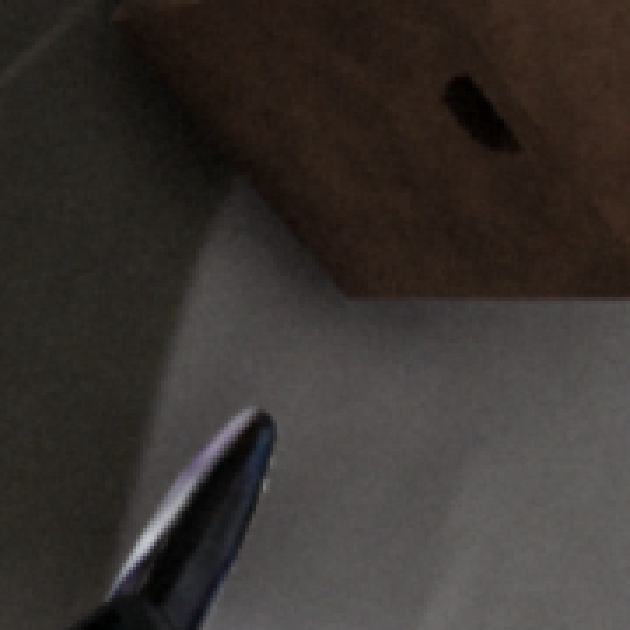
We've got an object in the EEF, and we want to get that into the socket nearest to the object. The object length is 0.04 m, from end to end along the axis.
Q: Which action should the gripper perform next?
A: Tilt the object's rear end 7° left and 11° away from the camera, pivoting on its leading end. Move the object 1.9 mm away from the camera. Then guide it straight in.
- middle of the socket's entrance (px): [477, 116]
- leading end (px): [253, 416]
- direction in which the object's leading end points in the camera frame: [0.41, -0.80, 0.43]
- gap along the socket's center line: 33.6 mm
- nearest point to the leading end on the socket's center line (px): [251, 424]
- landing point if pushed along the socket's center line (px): [481, 104]
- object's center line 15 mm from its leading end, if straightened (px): [143, 567]
